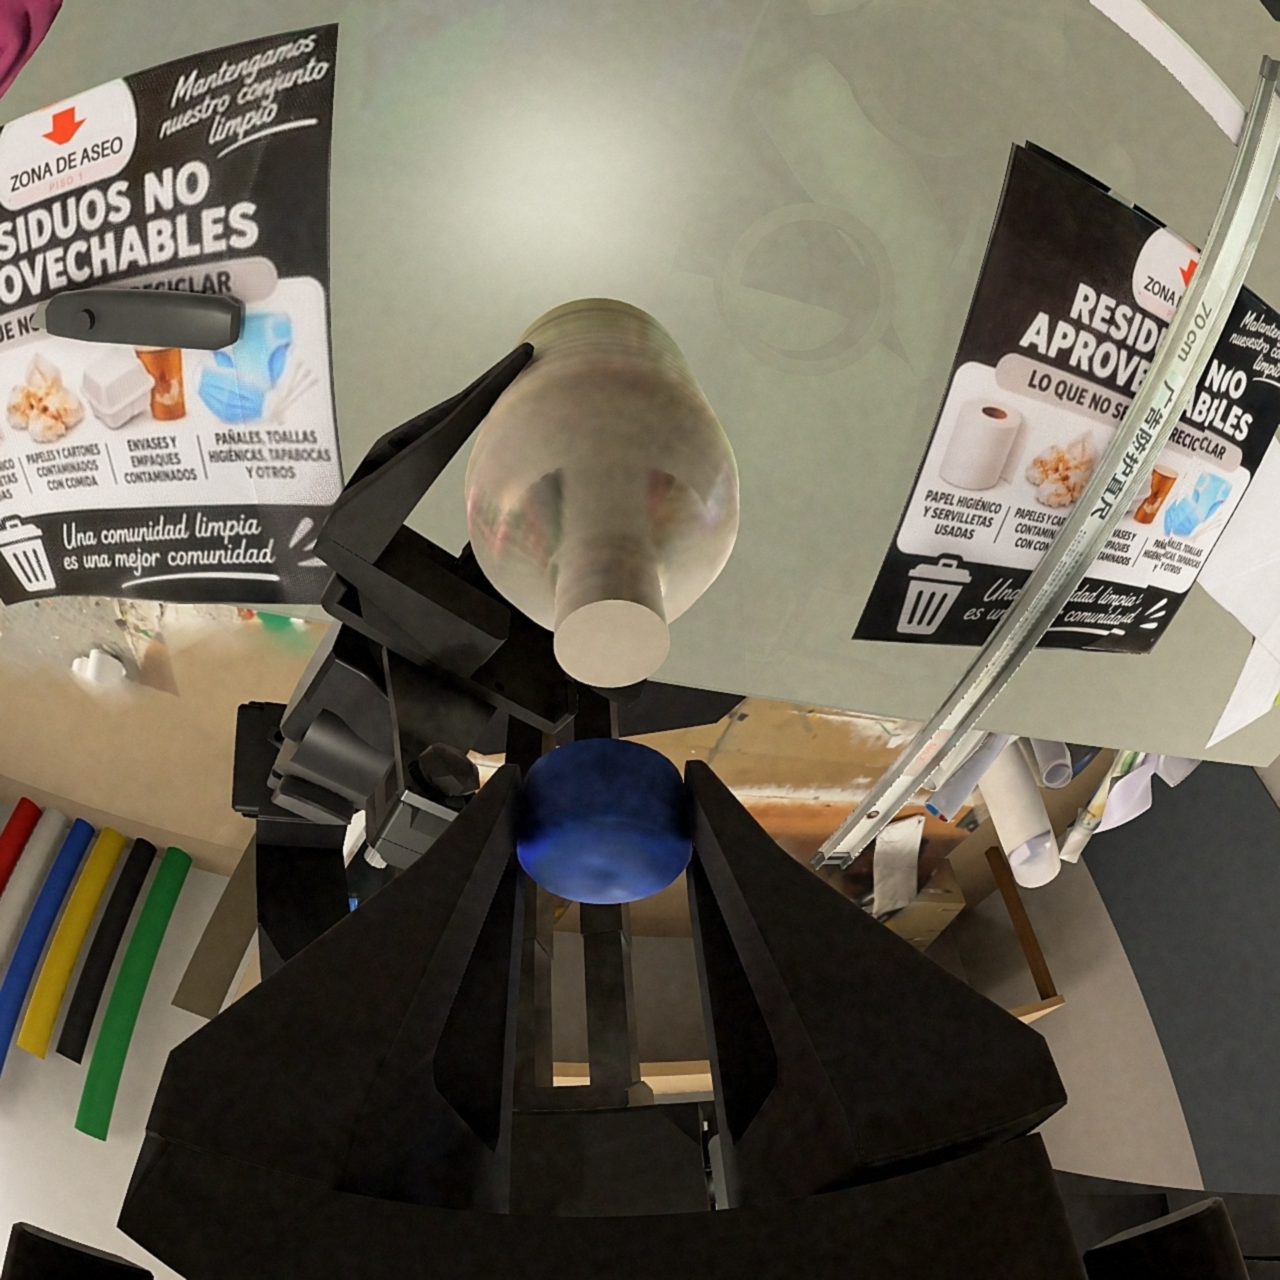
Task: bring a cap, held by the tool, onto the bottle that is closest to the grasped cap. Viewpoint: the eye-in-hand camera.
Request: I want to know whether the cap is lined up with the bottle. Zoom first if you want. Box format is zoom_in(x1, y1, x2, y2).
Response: zoom_in(390, 520, 890, 1020)
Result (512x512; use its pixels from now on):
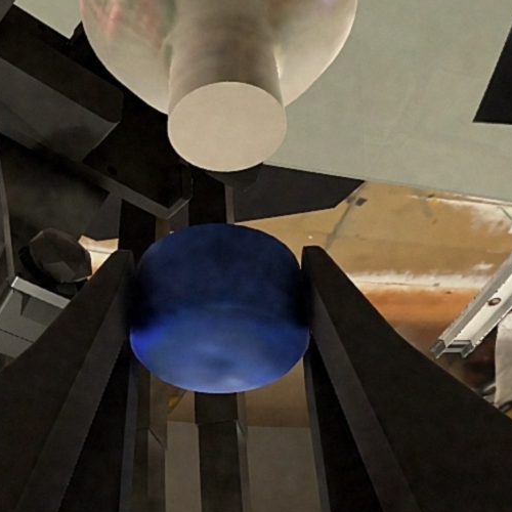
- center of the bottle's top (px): x=227, y=129
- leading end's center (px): x=218, y=280
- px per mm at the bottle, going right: 5.0
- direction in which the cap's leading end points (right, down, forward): [-0.05, -0.59, 0.81]
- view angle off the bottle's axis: 42°
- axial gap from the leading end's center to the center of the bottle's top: 33.3 mm
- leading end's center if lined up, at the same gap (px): x=236, y=262
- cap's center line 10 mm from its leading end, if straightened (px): x=221, y=330
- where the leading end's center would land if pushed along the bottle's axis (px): x=212, y=148
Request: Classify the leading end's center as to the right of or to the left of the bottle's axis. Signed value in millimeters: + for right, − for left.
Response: -3.2
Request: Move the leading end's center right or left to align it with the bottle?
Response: right
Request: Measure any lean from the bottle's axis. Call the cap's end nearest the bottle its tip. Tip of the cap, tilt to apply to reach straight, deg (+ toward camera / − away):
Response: 5°
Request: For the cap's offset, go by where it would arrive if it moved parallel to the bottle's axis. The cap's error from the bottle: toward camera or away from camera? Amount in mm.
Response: Away from camera, 4.9 mm.
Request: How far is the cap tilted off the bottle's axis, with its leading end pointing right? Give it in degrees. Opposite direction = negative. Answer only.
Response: +1
